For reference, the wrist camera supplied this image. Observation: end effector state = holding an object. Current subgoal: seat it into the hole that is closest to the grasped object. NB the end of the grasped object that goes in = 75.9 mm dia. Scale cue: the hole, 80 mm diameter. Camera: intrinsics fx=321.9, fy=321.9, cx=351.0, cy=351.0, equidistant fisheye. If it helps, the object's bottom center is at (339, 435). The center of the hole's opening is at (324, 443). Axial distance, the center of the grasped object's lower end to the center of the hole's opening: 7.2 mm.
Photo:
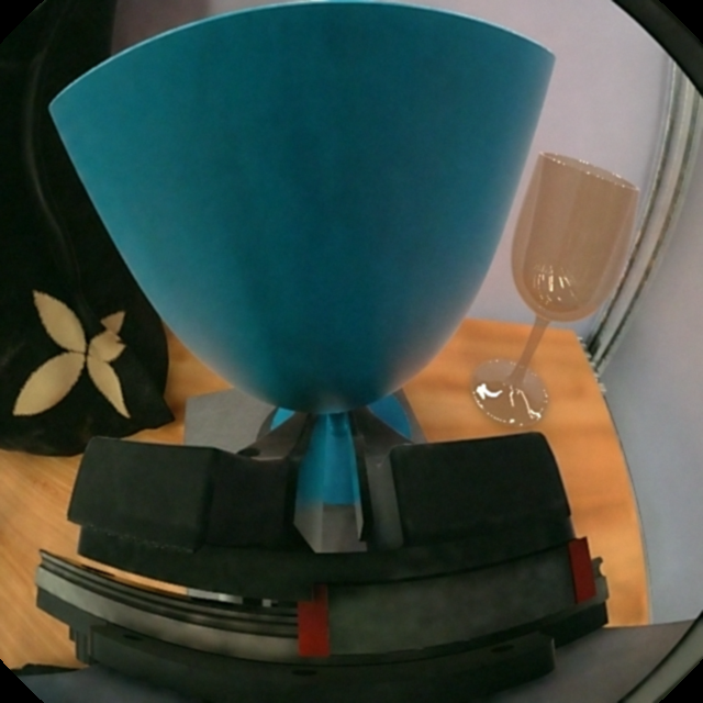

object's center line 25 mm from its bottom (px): (337, 415)
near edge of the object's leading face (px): (353, 504)
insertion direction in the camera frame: [0.03, 0.71, 0.70]
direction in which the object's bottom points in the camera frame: [0.02, 0.60, 0.80]
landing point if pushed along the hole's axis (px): (340, 442)
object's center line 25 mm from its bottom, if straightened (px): (336, 408)

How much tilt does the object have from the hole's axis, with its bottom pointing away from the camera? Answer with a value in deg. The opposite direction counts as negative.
+9
